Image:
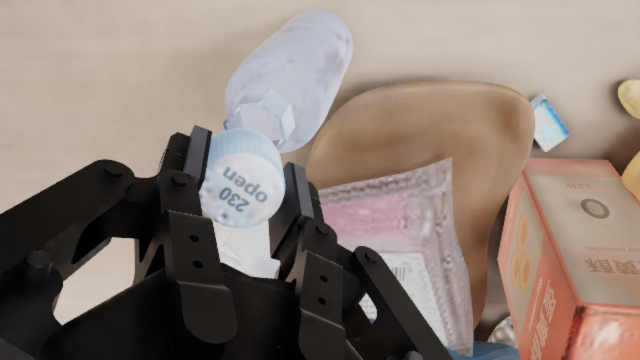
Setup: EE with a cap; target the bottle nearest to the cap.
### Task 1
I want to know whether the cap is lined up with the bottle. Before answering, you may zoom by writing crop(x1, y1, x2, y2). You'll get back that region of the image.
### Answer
crop(140, 50, 320, 230)
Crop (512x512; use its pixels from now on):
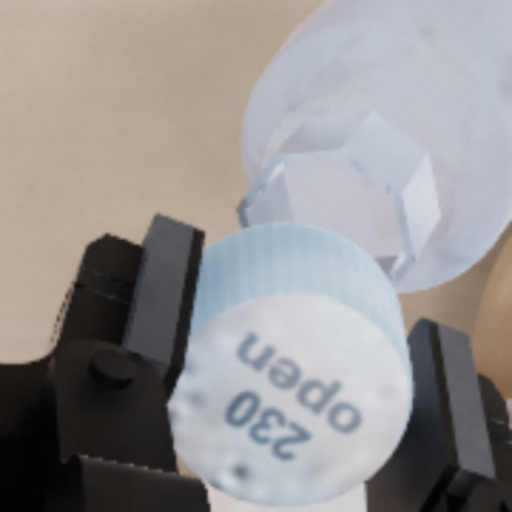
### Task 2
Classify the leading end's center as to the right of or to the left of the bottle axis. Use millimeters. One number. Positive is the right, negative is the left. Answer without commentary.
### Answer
-0.7
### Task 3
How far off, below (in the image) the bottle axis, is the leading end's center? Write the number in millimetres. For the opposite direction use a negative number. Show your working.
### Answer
Leading end at [283, 331], bottle at [325, 234]
Gap along the axis ≈ 20.6 mm
Pushed straight on, it lands at [323, 272]
Its miss has a component of 38.6 px toward the bottom of the picture
Scale that way ≈ 5.99 px/mm
Offset = 38.6 / 5.99 = 6.4 mm
Final answer: 6.4
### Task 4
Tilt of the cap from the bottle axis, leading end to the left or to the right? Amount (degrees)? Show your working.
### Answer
Leading end at [283, 331]
20 mm back along its center line: [288, 396]
If it were straight, that would be at [236, 399]
The difference has a component of 49.6 px to the right
At about 7.4 px/mm, that's 49.6 / 7.4 = 6.7 mm
Its back end leans asin(6.7 / 20) = 20° that way, so its leading end points to the left
Final answer: left, 20°
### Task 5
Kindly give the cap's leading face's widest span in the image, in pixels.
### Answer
241 px
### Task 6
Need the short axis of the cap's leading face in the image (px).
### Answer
215 px
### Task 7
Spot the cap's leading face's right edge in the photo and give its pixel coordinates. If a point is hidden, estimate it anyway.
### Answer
[402, 323]
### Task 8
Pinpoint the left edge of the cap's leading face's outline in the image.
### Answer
[161, 340]
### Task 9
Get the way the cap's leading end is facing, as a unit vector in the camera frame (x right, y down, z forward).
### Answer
[-0.17, -0.44, 0.88]
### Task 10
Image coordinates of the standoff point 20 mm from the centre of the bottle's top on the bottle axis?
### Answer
[285, 289]
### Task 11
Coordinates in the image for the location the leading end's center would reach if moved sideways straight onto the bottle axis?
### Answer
[284, 291]
